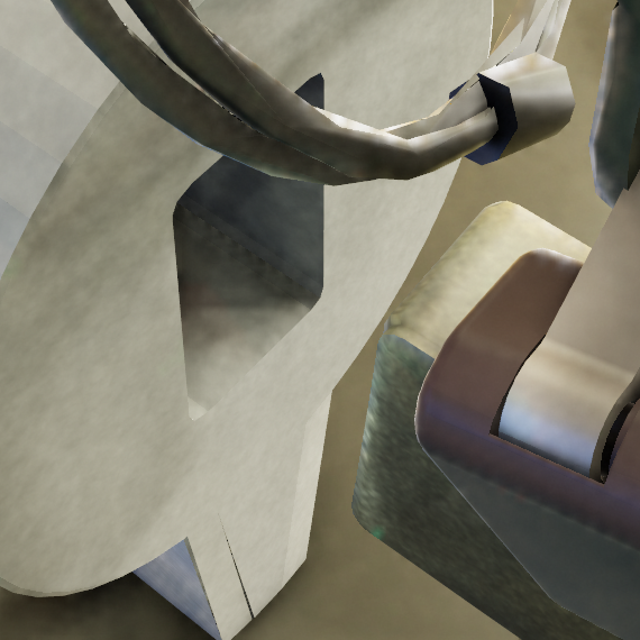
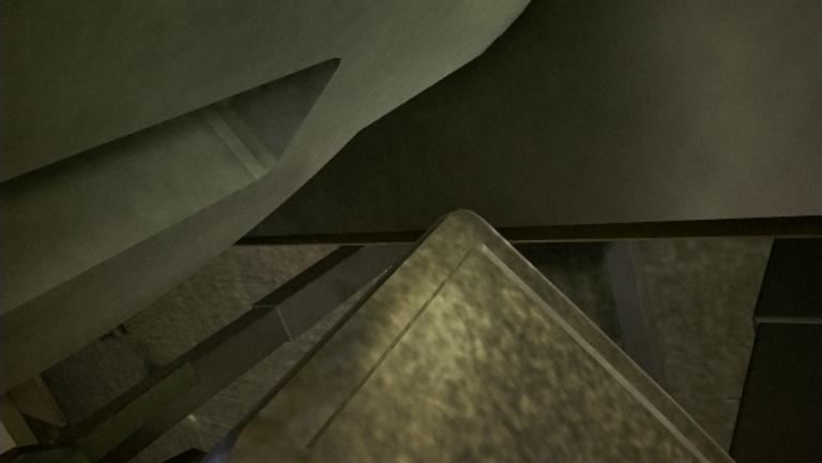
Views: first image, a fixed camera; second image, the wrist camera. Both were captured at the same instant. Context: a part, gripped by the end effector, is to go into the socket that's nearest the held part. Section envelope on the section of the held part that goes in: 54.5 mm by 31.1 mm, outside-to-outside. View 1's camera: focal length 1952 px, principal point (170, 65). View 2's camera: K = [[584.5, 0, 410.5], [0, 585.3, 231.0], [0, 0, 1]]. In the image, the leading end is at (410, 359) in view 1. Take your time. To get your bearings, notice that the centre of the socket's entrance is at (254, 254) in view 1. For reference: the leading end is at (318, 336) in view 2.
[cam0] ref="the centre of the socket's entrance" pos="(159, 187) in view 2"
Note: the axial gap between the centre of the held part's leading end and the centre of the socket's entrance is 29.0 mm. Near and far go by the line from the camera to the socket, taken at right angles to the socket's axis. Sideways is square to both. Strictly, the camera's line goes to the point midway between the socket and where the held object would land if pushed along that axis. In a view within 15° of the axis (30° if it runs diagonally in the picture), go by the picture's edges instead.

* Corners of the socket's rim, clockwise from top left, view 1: (170, 200), (324, 65), (323, 299), (190, 428)
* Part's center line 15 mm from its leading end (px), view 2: (397, 416)
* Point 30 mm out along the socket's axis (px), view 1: (409, 358)
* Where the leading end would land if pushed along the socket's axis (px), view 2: (181, 172)
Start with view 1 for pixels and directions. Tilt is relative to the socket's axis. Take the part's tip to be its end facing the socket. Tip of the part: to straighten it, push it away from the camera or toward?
Away
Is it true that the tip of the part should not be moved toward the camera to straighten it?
Yes
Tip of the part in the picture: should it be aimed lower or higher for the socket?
higher
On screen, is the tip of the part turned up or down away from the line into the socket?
down
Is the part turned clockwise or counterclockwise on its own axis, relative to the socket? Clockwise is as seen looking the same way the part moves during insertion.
Clockwise
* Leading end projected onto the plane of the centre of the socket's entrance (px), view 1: (262, 259)
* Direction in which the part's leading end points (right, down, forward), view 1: [-0.78, -0.45, 0.43]
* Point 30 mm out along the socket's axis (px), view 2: (303, 359)
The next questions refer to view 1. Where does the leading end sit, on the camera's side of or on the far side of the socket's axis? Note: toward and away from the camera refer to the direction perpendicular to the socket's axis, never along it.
Far side
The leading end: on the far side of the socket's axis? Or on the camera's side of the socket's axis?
Far side
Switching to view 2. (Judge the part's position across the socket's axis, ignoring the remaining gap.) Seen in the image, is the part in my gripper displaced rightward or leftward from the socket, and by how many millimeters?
Rightward, 3.4 mm
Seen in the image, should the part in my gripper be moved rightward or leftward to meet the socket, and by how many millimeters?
Leftward, 3.4 mm
